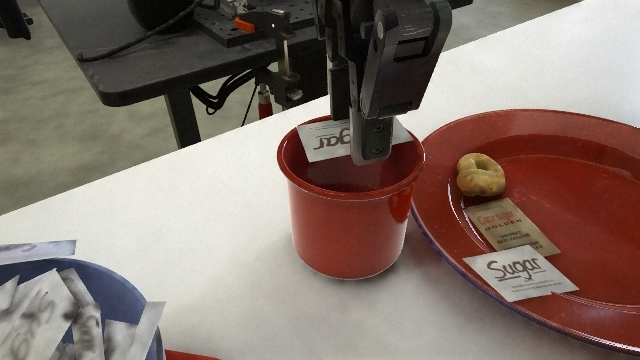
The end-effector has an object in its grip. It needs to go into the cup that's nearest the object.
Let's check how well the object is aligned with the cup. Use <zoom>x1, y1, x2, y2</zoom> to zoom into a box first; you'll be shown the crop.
<zoom>230, 10, 490, 270</zoom>
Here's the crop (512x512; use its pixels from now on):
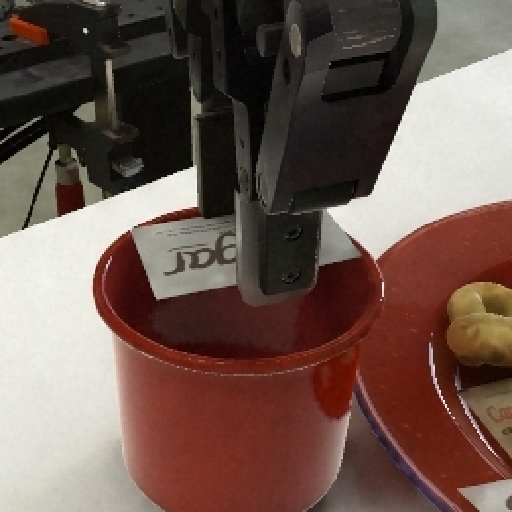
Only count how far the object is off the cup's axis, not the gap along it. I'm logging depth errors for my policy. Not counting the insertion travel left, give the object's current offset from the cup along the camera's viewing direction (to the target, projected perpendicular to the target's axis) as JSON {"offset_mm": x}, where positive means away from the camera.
{"offset_mm": -4.6}
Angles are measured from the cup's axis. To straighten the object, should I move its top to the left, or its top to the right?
Top to the right
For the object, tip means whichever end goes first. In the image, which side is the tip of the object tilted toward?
Right
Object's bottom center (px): [233, 247]
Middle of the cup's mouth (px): [237, 273]
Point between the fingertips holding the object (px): [249, 255]
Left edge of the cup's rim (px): [104, 270]
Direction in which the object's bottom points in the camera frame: [0.09, 0.78, 0.62]
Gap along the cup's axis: 12.6 mm
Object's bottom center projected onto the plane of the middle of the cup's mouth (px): [232, 282]
